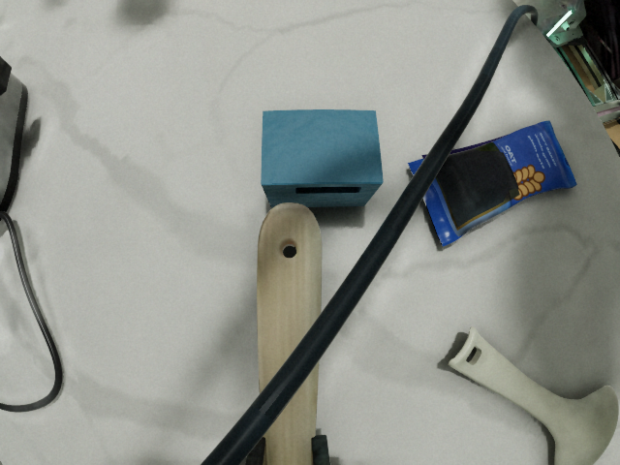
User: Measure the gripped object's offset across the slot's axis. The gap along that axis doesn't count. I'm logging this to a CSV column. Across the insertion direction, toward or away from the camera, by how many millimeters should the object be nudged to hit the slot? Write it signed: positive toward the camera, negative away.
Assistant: 2.4

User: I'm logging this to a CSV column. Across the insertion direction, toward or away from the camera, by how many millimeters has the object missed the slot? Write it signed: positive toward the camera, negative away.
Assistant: -2.4

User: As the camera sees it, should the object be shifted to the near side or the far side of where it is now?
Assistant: the near side

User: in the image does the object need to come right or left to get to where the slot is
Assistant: right

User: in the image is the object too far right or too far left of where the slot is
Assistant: too far left

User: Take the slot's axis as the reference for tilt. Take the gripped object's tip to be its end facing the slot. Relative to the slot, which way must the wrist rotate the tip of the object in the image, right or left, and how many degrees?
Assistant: Left, 3 degrees

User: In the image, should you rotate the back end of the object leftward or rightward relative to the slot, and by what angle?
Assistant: Rightward, 3°

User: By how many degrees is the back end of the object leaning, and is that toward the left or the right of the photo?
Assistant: 3°, toward the left.
